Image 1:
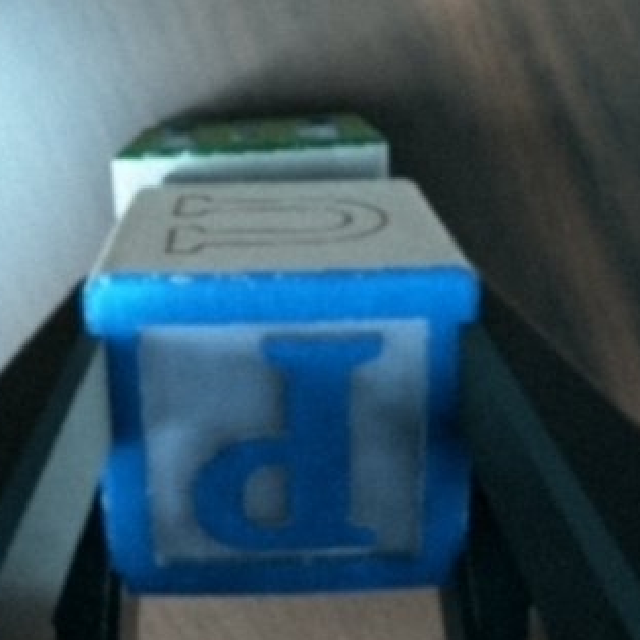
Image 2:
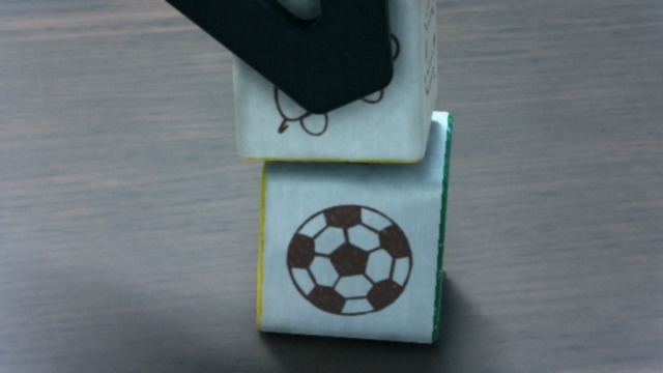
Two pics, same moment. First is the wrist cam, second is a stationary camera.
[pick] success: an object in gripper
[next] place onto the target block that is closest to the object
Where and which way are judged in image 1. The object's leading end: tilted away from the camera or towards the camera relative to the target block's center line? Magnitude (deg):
Towards, 4.5°
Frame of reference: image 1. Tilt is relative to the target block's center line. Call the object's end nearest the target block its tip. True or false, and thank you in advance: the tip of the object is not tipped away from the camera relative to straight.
True
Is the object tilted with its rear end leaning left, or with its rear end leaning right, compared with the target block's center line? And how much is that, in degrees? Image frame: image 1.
Left, 0.4°
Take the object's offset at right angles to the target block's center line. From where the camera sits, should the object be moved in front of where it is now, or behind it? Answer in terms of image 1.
in front
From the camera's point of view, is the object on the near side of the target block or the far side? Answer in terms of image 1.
The far side.
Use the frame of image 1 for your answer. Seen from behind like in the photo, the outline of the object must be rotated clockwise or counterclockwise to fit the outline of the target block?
counterclockwise
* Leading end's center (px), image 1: [276, 316]
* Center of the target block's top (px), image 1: [258, 281]
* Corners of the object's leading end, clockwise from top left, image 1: [129, 183], [418, 176], [413, 433], [145, 440]
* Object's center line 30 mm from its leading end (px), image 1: [285, 449]
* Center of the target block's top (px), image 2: [360, 138]
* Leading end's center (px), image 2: [340, 126]
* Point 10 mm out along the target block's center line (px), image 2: [363, 84]
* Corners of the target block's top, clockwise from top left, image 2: [277, 97], [454, 109], [448, 183], [260, 170]
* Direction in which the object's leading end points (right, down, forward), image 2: [0.04, 0.91, 0.42]
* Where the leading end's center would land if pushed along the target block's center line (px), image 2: [339, 141]
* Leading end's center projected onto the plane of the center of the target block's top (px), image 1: [276, 309]
